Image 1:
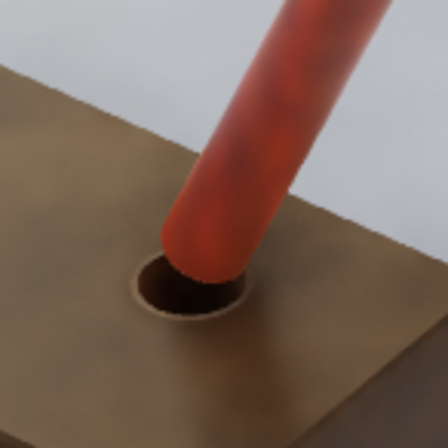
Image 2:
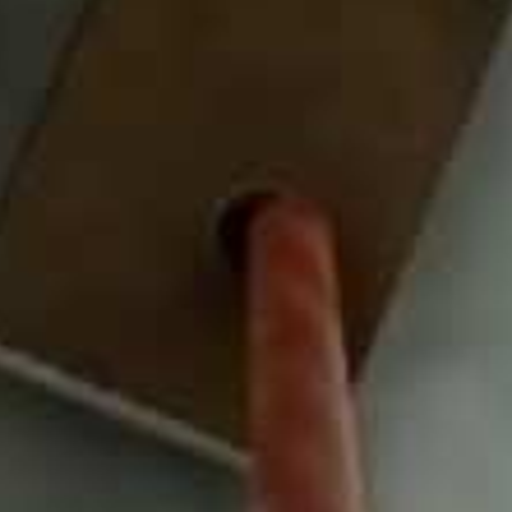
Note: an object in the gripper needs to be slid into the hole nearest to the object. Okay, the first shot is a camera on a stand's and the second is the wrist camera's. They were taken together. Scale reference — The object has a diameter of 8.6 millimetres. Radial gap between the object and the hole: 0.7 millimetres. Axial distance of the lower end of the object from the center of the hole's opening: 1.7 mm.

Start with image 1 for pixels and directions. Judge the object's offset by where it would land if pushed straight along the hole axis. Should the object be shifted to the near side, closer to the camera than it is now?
Yes
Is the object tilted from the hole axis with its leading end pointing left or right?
Left
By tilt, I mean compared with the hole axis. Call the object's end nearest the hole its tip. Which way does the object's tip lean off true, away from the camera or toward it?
Away
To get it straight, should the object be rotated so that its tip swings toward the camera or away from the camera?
Toward the camera
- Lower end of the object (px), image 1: (202, 248)
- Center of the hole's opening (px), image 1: (192, 281)
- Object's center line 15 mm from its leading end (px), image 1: (256, 150)
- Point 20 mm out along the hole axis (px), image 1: (182, 109)
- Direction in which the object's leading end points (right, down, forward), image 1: [-0.31, 0.60, 0.74]
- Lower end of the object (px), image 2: (289, 235)
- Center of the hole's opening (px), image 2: (261, 234)
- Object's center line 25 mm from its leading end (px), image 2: (294, 308)
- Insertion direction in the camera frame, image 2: [-0.12, 0.02, 0.99]
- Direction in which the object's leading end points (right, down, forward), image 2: [-0.01, -0.39, 0.92]
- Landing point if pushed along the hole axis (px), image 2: (287, 237)
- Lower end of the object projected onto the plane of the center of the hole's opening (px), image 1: (203, 263)
